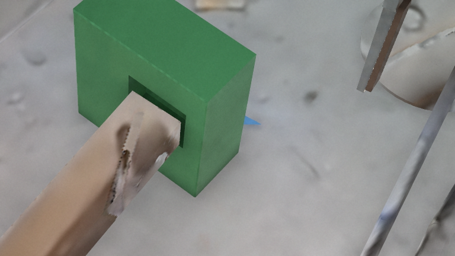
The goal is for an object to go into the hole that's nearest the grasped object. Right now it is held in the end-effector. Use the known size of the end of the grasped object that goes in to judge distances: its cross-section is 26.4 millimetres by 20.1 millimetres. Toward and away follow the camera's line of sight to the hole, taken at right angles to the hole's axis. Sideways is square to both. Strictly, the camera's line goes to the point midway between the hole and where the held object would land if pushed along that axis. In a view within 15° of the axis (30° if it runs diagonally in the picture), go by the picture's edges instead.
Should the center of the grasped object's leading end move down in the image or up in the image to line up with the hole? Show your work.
Leading end at [156, 117], hole at [156, 112]
Gap along the axis ≈ 1.1 mm
Pushed straight in, it lands at [158, 115]
Its miss has a component of 4.1 px down in the image
Scale that way ≈ 2.27 px/mm
Offset = 4.1 / 2.27 = 1.8 mm
=> up
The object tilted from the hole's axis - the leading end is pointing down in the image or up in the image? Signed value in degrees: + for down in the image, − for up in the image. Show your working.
Leading end at [156, 117]
50 mm back along its center line: [82, 197]
If it were straight, that would be at [79, 191]
The difference has a component of 6.9 px down in the image
At about 2.4 px/mm, that's 6.9 / 2.4 = 2.9 mm
Its rear end leans asin(2.9 / 50) = 3° that way, so its leading end points up in the image
=> -3
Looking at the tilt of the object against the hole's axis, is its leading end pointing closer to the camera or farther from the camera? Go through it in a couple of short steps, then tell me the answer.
If it were straight, the object would be seen about 63° from end-on
It's seen about 67° from end-on
Its rear end leans 67 - 63 = 4° farther from the camera, so its leading end points closer to the camera
=> closer
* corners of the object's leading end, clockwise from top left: [133, 89], [180, 121], [179, 144], [134, 112]
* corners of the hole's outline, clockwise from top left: [128, 74], [186, 115], [182, 148], [127, 109]
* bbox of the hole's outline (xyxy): [127, 74, 186, 148]
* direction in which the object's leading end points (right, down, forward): [0.59, -0.68, 0.43]
